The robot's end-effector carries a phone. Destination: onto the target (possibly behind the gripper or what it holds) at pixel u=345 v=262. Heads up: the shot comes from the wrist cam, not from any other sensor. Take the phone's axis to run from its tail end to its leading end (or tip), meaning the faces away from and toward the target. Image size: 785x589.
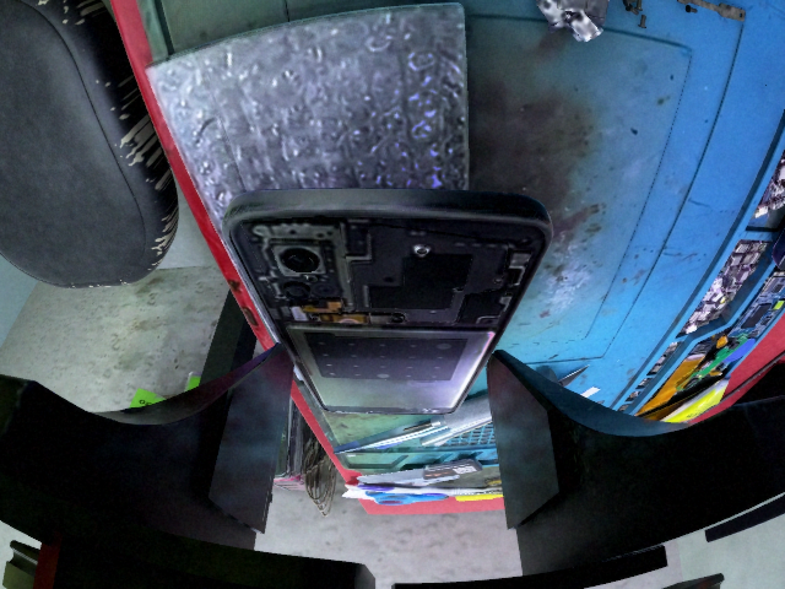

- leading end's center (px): [388, 344]
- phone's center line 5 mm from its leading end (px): [388, 356]
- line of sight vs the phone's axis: 66°
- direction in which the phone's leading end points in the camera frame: [0.02, -0.86, 0.51]
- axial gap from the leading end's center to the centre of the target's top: 20.8 mm
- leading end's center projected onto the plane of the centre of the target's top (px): [389, 301]
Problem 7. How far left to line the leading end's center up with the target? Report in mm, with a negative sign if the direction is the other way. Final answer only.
17.7
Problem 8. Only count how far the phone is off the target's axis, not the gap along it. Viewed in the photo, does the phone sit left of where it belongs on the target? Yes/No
No
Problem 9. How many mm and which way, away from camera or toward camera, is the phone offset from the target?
20.2 mm away from the camera.
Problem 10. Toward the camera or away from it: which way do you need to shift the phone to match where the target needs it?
Toward
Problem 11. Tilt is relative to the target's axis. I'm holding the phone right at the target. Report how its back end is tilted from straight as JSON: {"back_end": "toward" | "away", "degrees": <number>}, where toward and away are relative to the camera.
{"back_end": "away", "degrees": 10}
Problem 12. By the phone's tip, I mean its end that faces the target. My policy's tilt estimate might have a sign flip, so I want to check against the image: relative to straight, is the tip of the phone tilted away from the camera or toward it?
The tip is tilted toward the camera.
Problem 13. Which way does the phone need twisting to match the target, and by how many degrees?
Counterclockwise, 7°
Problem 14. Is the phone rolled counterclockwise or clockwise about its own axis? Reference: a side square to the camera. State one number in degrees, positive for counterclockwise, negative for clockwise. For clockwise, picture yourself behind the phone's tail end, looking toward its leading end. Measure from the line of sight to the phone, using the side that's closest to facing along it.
1
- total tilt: 10°
